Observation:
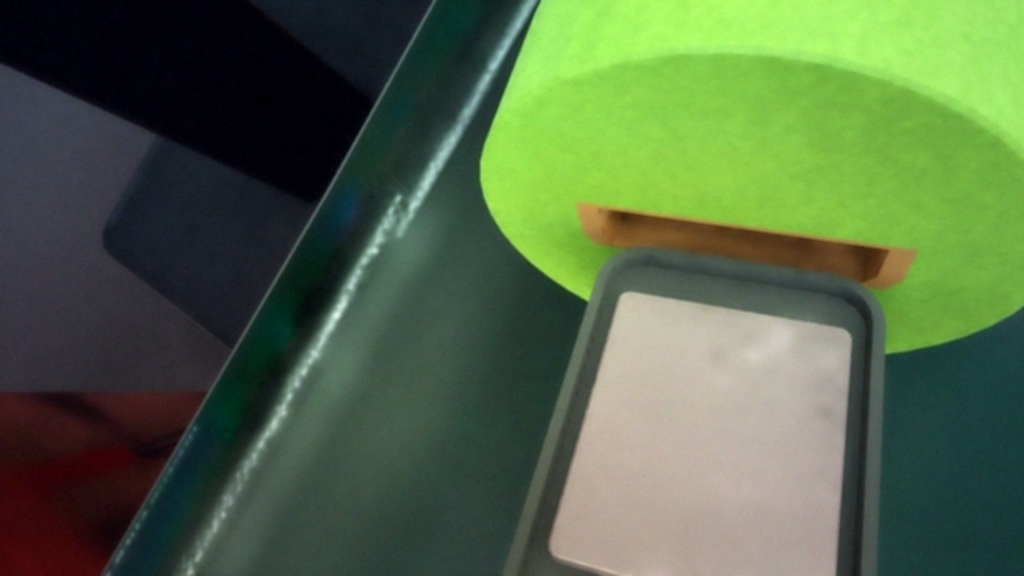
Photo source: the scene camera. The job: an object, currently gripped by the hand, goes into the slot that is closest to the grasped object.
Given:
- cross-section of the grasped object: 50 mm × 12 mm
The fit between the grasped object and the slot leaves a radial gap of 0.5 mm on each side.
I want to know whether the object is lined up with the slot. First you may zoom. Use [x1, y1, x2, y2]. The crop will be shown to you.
[430, 16, 990, 576]
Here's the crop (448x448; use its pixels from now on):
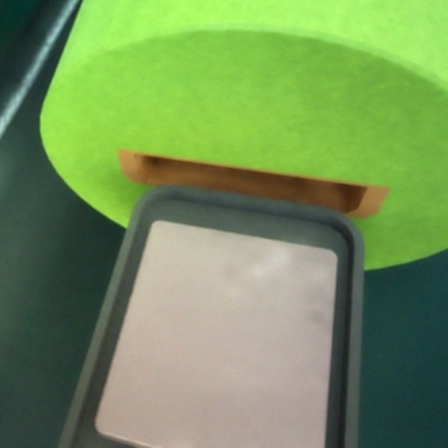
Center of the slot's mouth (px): (242, 184)
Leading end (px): (245, 209)
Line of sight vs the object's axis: 52°
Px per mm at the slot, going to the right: 4.4
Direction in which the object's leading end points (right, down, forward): [0.31, -0.78, 0.54]
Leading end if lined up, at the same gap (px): (239, 198)
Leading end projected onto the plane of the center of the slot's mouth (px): (248, 195)
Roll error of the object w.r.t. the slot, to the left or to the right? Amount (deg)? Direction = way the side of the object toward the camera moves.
1° right
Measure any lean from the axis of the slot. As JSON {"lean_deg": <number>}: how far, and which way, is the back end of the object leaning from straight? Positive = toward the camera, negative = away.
{"lean_deg": 10}
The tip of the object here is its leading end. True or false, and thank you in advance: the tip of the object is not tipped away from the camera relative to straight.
False
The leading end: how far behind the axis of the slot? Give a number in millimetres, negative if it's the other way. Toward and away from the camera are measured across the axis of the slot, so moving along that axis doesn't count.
5.0
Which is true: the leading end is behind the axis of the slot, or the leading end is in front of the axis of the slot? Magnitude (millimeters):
5.0 mm behind
